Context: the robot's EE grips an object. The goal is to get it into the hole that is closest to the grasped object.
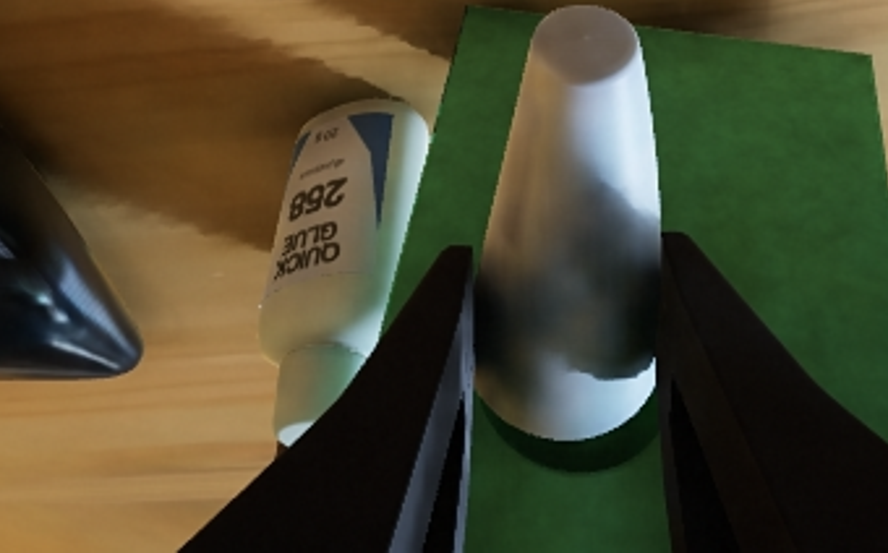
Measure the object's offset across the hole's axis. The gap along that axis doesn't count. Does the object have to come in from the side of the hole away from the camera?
No
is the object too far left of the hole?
yes
